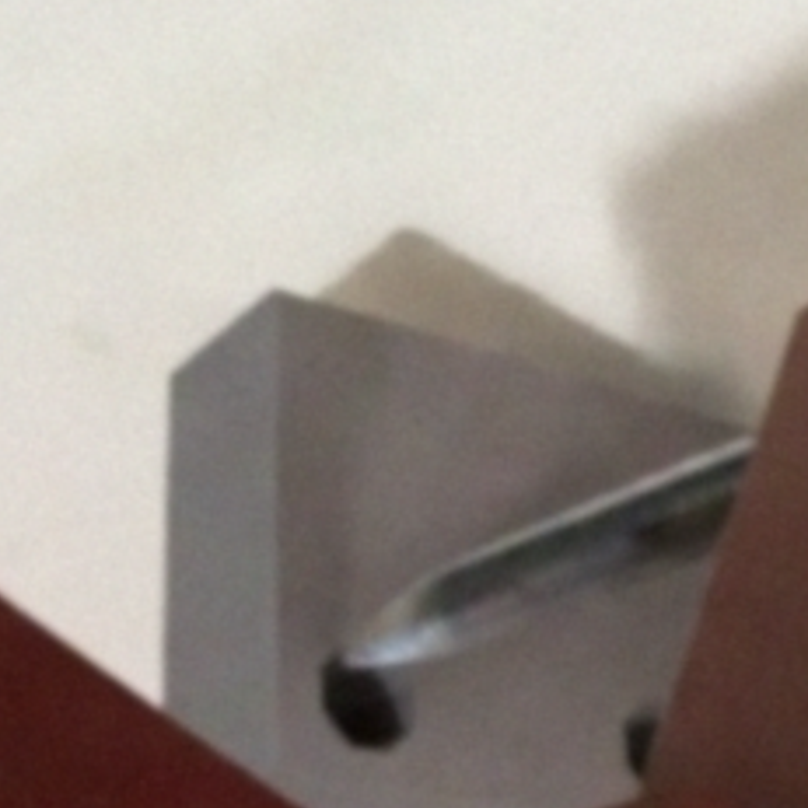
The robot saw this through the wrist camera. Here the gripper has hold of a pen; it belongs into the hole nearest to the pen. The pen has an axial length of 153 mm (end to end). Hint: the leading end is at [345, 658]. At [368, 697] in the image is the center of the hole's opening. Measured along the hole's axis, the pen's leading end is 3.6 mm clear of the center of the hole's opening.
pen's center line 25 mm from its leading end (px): [514, 580]
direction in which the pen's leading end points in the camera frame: [-0.68, 0.40, 0.61]
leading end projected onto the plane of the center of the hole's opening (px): [325, 669]
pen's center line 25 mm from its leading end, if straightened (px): [495, 571]
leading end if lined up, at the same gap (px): [388, 686]
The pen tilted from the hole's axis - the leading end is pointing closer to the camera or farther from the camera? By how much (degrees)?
3° closer
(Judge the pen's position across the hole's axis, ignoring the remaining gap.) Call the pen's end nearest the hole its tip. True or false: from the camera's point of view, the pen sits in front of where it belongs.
True
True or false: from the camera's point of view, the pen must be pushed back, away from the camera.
True
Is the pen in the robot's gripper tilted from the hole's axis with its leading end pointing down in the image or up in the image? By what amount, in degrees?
4° up
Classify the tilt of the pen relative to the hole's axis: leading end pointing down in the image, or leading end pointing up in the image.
up
